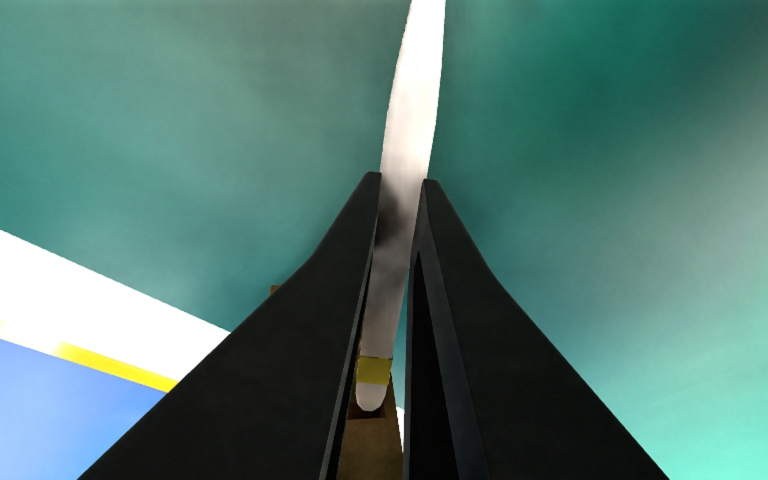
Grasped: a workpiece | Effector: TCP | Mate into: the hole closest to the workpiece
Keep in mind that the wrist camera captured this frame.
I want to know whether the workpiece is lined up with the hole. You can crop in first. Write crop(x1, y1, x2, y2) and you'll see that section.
crop(300, 300, 460, 460)
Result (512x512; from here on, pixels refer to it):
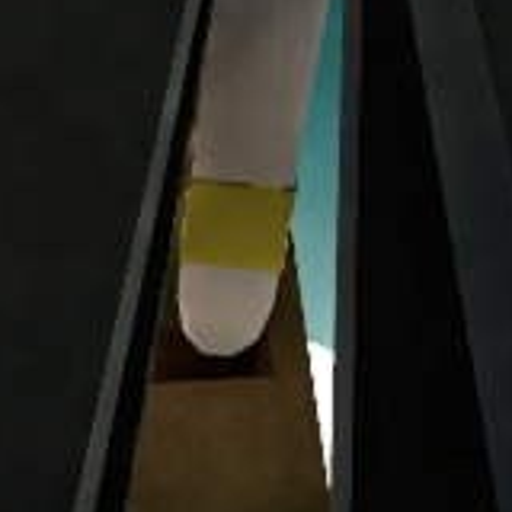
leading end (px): (218, 345)
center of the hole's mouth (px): (207, 353)
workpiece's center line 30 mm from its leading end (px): (256, 62)
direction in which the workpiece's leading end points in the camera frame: [-0.11, 0.90, 0.42]
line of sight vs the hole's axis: 27 degrees
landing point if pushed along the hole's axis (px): (217, 353)
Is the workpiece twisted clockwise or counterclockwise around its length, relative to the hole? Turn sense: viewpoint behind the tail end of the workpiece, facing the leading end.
clockwise
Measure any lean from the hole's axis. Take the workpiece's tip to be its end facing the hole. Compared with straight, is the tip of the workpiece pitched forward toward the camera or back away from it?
The tip is pitched forward toward the camera.
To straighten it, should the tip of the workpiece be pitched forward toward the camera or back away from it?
The tip should be pitched back away from the camera.
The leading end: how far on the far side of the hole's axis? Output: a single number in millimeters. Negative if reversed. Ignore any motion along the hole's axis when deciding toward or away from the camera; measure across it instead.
0
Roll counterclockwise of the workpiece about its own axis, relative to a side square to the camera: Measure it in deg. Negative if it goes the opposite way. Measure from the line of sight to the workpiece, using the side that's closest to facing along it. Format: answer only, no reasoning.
+4
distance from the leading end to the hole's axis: 1 mm
